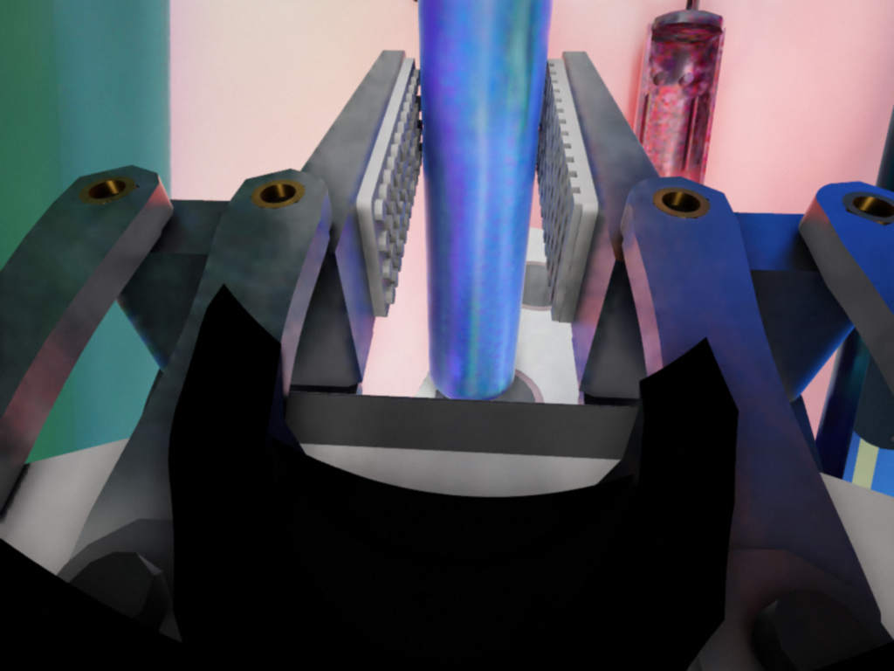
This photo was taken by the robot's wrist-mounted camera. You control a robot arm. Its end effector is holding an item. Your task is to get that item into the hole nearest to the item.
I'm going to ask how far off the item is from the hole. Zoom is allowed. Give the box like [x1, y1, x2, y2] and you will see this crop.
[240, 20, 720, 500]
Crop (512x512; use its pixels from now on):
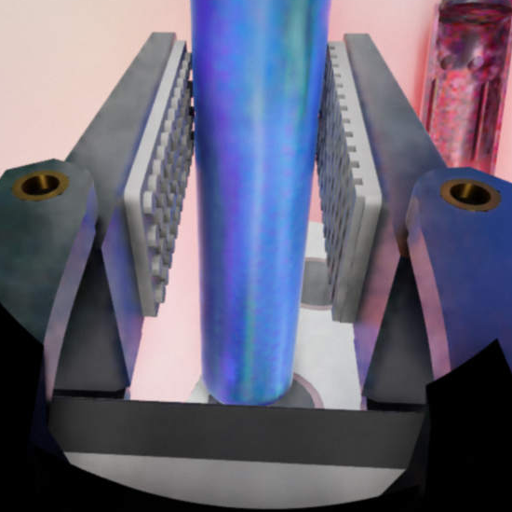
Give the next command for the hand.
Tilt the item's back end 4 deg to the near side, pivoting on its leading end. Shift the item 0.55 cm right and 0.64 cm to the near side. Then push it straight in.
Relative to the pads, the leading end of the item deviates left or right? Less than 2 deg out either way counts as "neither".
neither
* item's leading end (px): [246, 381]
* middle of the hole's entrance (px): [265, 406]
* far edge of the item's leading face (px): [249, 354]
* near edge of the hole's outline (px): [263, 445]
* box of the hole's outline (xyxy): [216, 370, 315, 446]
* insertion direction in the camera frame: [-0.01, 0.75, 0.66]
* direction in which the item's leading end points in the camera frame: [0.00, 0.79, 0.61]
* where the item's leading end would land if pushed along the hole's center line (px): [246, 387]
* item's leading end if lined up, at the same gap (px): [266, 400]
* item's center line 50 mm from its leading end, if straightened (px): [255, 219]
